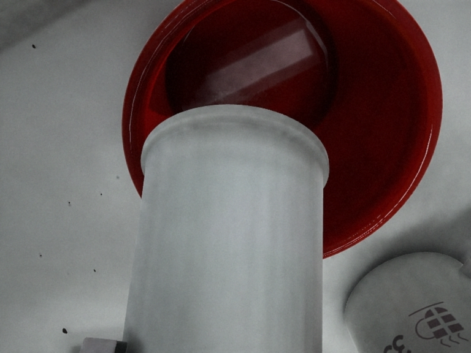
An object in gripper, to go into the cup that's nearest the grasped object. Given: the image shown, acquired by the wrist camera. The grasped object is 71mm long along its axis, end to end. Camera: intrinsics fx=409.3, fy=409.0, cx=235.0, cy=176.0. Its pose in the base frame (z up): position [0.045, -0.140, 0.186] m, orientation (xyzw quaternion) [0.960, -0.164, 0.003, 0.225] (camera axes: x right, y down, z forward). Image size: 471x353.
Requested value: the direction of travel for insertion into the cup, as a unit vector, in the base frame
[0.00, 0.00, -1.00]
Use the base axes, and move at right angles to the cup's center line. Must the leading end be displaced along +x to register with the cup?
Yes
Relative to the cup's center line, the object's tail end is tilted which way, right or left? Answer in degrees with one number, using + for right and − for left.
-17
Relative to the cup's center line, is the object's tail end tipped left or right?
Left
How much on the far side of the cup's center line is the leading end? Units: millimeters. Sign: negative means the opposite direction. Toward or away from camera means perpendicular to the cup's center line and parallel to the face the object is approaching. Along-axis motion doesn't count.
-5.6
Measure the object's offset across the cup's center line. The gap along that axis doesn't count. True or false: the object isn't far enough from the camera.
True
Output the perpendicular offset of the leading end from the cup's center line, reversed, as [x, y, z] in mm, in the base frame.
[15.1, -5.2, 0.0]
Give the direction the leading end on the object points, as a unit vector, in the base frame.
[0.28, 0.45, -0.85]
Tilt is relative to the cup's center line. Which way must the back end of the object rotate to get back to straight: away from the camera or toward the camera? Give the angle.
Toward the camera, 27°
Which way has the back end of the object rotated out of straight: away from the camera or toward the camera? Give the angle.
Away from the camera, 27°
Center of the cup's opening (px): (286, 143)
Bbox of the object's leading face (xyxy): [142, 103, 328, 211]
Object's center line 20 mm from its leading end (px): (229, 241)
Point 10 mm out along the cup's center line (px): (293, 157)
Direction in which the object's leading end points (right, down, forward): [0.06, -0.83, 0.55]
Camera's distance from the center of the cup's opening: 11.8 cm
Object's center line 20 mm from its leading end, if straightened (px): (242, 207)
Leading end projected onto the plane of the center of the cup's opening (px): (230, 145)
